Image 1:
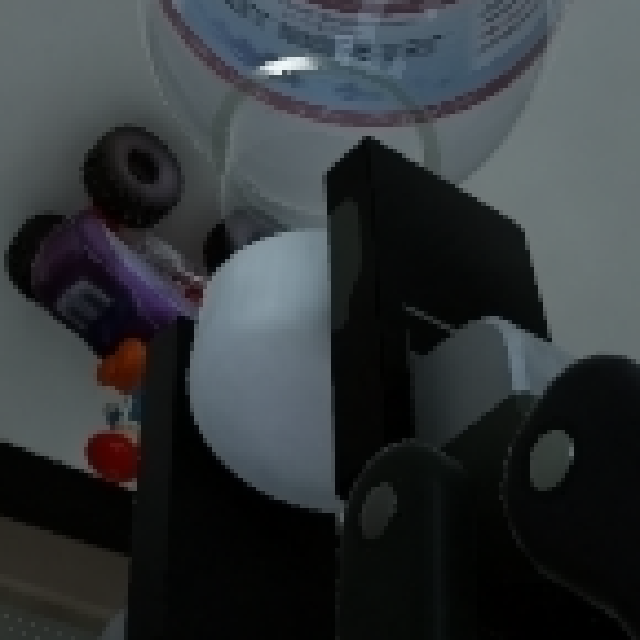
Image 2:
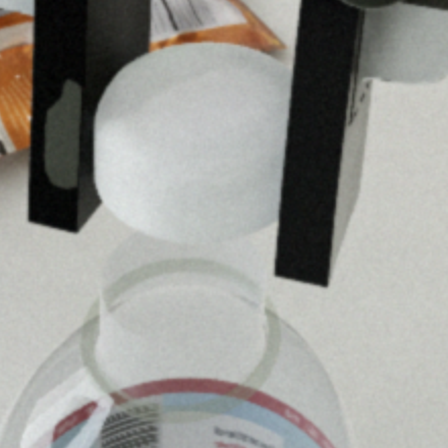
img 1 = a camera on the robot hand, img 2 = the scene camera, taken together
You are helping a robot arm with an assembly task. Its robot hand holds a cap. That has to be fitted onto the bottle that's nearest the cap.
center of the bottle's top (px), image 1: (316, 211)
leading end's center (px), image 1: (333, 333)
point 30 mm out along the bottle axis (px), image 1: (287, 419)
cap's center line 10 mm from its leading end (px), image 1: (324, 406)
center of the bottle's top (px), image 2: (184, 276)
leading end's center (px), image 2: (204, 167)
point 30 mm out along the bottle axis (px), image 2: (192, 93)
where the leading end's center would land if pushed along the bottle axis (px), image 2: (199, 254)
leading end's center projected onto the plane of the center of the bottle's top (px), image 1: (343, 235)

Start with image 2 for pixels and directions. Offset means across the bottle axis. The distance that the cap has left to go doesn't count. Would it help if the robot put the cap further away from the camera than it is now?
No

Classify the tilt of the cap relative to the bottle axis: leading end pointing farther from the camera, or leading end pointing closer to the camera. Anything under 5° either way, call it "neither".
neither

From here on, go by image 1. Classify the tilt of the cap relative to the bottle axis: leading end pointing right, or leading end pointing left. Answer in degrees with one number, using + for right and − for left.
1

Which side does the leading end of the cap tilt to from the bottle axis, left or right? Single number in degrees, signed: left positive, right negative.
-1
